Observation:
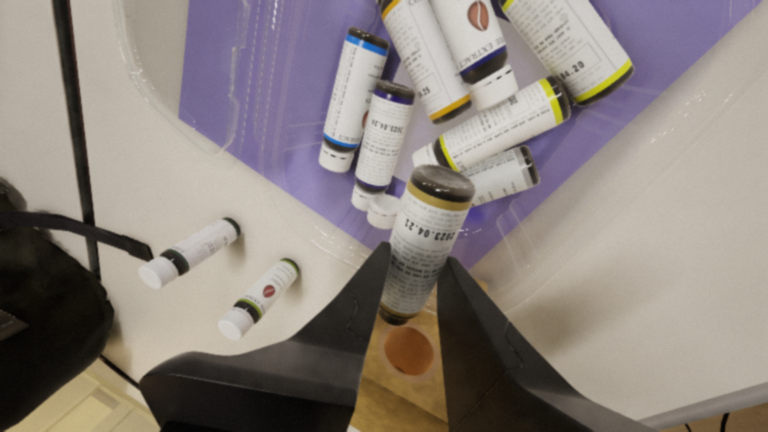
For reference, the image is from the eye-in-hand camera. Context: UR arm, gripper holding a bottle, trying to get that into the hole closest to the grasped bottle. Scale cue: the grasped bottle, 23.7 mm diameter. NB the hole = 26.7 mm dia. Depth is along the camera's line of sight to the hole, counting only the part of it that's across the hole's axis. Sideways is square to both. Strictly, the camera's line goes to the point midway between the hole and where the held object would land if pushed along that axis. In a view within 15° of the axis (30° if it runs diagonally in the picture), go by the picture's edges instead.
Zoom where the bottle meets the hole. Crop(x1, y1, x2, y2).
crop(220, 72, 580, 432)
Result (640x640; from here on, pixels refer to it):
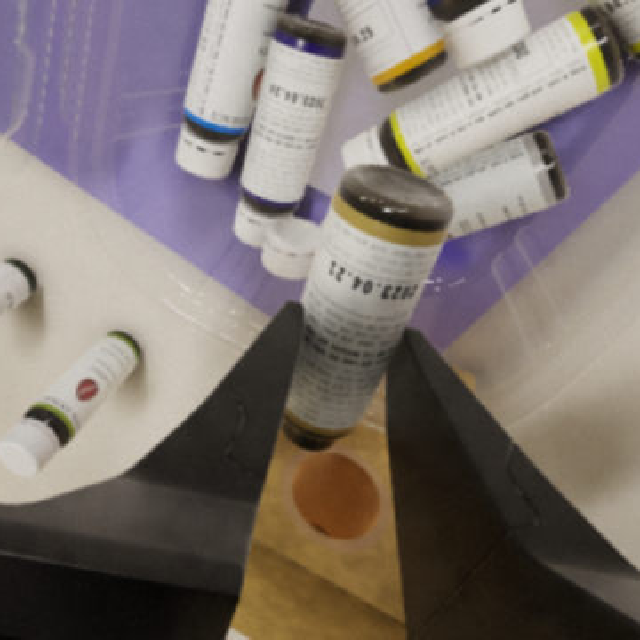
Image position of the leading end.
(309, 425)
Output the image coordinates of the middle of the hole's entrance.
(336, 492)
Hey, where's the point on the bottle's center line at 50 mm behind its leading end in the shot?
(368, 269)
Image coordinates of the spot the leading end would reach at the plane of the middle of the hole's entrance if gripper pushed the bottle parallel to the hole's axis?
(289, 481)
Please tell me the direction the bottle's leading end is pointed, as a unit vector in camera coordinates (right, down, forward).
[-0.23, 0.84, 0.50]
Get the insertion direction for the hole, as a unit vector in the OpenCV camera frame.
[-0.22, 0.83, 0.51]
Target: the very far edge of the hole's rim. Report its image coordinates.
(348, 457)
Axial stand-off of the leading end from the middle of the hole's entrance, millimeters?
25.4 mm
